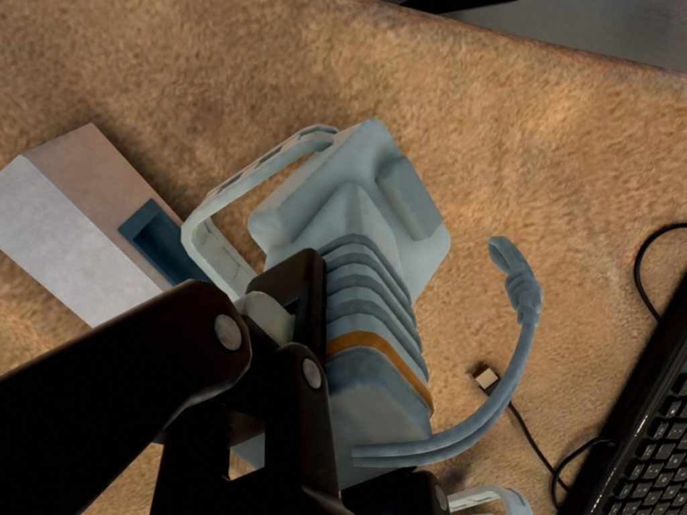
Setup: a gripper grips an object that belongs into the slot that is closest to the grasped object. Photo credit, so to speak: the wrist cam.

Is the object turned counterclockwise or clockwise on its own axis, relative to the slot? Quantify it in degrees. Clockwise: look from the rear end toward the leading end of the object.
0°

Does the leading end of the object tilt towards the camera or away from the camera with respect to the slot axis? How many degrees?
1° towards

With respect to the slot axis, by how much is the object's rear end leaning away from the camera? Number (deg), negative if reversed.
1

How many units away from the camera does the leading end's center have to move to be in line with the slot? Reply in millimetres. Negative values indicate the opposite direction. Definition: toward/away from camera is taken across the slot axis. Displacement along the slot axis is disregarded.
-10

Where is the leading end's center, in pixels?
(235, 283)

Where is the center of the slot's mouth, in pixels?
(211, 291)

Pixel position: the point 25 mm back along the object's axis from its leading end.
(280, 257)

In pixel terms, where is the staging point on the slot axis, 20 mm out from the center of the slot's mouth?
(247, 271)

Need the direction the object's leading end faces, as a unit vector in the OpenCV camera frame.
[-0.84, 0.46, 0.29]

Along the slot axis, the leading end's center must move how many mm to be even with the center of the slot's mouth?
6 mm

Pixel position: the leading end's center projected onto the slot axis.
(222, 285)

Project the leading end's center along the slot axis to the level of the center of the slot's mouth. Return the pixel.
(225, 289)

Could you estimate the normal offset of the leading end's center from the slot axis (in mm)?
10
